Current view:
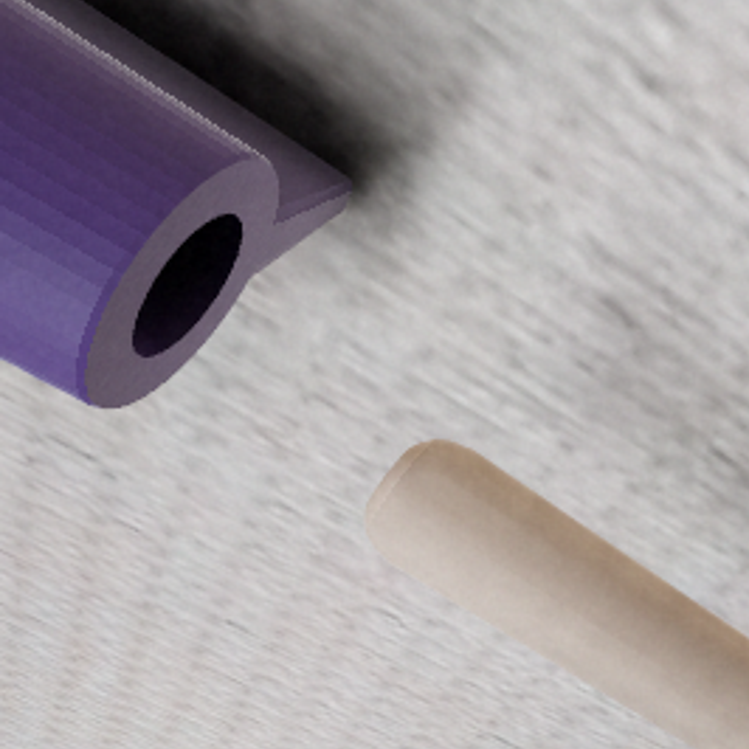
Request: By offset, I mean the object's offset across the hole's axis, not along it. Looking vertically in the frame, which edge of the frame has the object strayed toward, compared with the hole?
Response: The bottom edge

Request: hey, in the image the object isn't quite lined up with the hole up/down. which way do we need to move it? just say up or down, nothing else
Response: up

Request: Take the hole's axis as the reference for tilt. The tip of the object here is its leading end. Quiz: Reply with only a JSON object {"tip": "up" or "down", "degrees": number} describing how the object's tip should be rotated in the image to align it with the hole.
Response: {"tip": "down", "degrees": 3.1}

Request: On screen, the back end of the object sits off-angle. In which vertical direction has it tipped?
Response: Down

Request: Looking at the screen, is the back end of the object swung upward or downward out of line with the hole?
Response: downward
